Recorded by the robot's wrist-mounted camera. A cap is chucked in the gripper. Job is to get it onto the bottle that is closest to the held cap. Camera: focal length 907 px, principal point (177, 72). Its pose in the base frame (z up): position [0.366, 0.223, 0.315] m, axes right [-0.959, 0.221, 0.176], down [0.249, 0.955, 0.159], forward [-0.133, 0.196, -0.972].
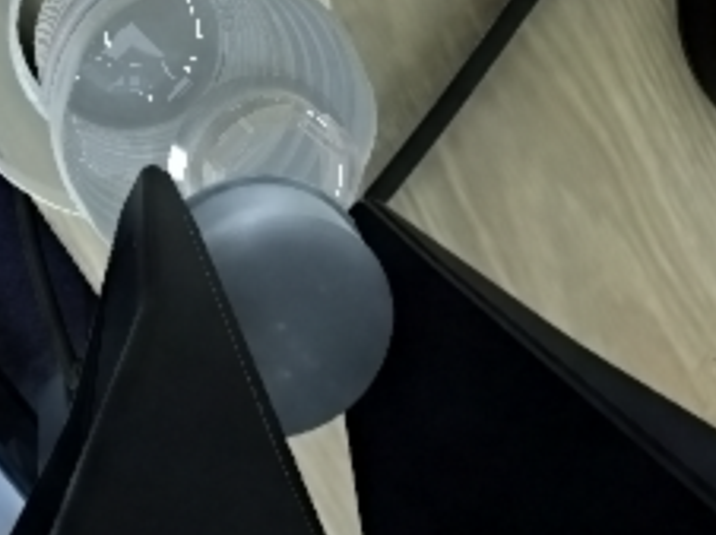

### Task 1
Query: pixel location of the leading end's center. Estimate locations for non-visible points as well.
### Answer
(252, 286)
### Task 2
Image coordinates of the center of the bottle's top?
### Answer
(284, 189)
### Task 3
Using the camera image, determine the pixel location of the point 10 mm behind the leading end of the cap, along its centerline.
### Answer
(276, 324)
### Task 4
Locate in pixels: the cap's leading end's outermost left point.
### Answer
(134, 294)
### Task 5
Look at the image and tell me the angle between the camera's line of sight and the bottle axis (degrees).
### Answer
24
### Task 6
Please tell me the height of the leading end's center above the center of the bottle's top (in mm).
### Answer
23
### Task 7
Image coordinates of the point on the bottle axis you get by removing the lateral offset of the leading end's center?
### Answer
(339, 242)
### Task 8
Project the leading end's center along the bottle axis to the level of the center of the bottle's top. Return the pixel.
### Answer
(212, 224)
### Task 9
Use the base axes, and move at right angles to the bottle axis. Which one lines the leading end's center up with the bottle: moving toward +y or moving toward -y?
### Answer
-y
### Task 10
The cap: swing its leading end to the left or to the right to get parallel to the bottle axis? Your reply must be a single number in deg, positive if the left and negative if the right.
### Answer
0
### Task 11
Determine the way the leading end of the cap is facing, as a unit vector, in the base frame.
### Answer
[-0.01, -0.03, -1.00]
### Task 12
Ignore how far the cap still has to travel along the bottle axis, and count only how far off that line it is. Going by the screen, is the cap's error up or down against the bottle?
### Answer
The error is down on the screen.
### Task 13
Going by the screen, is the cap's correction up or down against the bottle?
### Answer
The correction is up on the screen.
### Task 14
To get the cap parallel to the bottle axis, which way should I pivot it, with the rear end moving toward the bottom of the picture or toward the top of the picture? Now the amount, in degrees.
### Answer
2 deg up
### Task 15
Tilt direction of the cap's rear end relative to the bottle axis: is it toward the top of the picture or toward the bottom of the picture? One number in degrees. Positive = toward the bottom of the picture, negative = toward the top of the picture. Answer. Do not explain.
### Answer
2
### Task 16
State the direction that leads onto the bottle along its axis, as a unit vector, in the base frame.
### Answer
[0.00, 0.00, -1.00]
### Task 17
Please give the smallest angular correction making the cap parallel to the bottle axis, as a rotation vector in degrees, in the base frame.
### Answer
[2, 0, 0]
